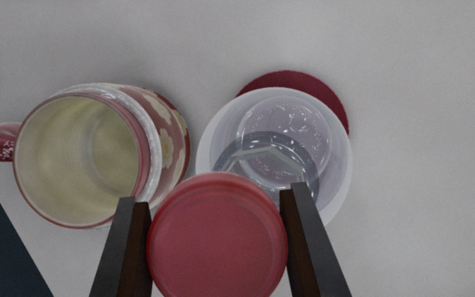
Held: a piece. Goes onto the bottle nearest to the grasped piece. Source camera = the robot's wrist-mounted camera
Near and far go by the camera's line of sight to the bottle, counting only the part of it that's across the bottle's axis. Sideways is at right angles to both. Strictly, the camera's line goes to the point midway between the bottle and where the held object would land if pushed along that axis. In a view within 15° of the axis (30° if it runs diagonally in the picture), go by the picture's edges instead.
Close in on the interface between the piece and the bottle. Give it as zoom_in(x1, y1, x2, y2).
zoom_in(70, 37, 330, 297)
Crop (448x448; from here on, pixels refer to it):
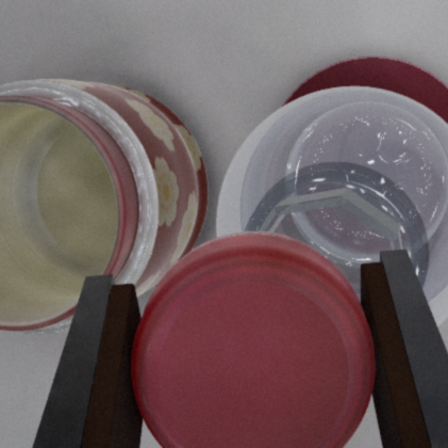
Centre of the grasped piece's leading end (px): [254, 337]
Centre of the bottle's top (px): [322, 282]
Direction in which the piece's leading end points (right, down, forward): [-0.04, -0.09, 1.00]
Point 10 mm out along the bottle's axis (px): [315, 296]
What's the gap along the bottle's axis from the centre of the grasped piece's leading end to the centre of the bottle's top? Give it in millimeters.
Hard to tell when looking along the axis: probably 4 to 18 mm. A look from the side would settle it.
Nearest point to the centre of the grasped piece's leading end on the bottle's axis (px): [318, 291]
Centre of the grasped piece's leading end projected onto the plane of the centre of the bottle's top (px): [261, 327]
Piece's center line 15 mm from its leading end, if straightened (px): [233, 368]
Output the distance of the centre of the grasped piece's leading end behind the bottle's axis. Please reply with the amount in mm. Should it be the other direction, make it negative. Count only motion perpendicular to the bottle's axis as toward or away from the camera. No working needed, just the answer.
11.0
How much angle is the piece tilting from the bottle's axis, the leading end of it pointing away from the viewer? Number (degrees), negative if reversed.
5
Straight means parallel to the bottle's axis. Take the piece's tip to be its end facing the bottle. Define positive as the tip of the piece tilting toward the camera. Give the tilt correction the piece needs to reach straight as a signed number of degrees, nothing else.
5
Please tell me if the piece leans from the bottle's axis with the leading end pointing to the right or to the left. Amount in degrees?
Left, 8°
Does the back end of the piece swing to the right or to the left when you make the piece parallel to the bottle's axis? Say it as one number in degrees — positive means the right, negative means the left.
-8
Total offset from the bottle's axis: 11.9 mm
